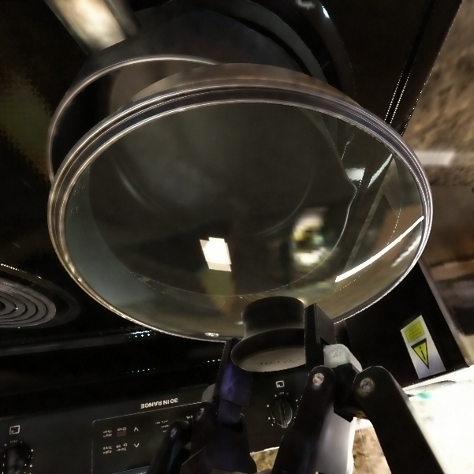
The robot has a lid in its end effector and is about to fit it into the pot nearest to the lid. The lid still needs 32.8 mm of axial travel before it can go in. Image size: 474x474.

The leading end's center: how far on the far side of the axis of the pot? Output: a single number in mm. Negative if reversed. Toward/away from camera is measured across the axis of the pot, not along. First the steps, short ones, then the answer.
Leading end at (266, 250), pot at (229, 231)
Gap along the axis ≈ 32.8 mm
Pushed straight in, it lands at (261, 219)
Its miss has a component of 11.8 px toward the camera
Scale that way ≈ 0.96 px/mm
Offset = 11.8 / 0.96 = 12.3 mm
So: -12.3

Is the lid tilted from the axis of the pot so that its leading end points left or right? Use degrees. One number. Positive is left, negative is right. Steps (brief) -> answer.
Leading end at (266, 250)
50 mm back along its center line: (273, 310)
If it were straight, that would be at (274, 310)
The difference has a component of 0.8 px left
At about 1.57 px/mm, that's 0.8 / 1.57 = 0.5 mm
Its tail end leans asin(0.5 / 50) = 1° that way, so its leading end points right
So: -1

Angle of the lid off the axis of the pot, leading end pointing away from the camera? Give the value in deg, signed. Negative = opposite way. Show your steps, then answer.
If it were straight, the lid would be seen about 48° from end-on
It's seen about 48° from end-on
Its tail end leans 48 - 48 = 0°
So: 0

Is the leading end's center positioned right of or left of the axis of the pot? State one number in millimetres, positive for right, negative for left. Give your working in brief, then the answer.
Leading end at (266, 250), pot at (229, 231)
Gap along the axis ≈ 32.8 mm
Pushed straight in, it lands at (261, 219)
Its miss has a component of 33.6 px right
Scale that way ≈ 1.25 px/mm
Offset = 33.6 / 1.25 = 26.9 mm
So: 26.9
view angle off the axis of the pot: 44 degrees
